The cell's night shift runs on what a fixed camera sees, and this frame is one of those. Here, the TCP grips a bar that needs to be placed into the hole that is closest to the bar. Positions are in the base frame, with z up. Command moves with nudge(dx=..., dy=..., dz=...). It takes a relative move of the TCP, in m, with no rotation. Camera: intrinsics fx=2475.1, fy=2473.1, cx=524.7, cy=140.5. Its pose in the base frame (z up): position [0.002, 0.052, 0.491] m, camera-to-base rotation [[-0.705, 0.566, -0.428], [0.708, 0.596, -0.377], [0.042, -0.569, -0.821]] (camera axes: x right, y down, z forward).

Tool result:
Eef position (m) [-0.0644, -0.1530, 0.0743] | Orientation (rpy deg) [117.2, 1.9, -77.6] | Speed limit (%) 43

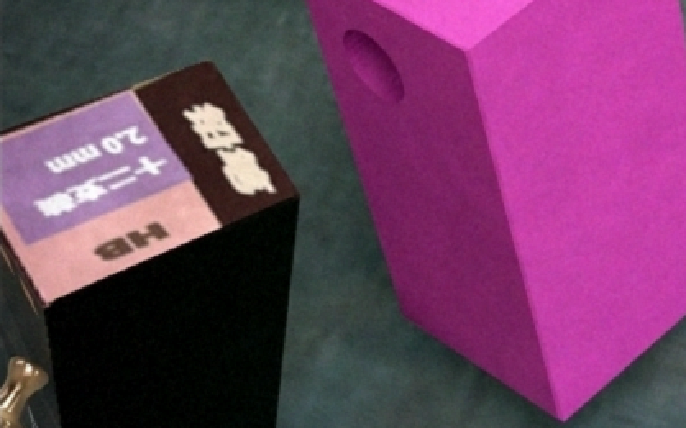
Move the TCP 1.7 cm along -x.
nudge(dx=-0.0170, dy=0.0000, dz=0.0000)

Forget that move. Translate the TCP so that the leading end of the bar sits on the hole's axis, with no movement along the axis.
nudge(dx=0.0000, dy=-0.0039, dz=0.0055)
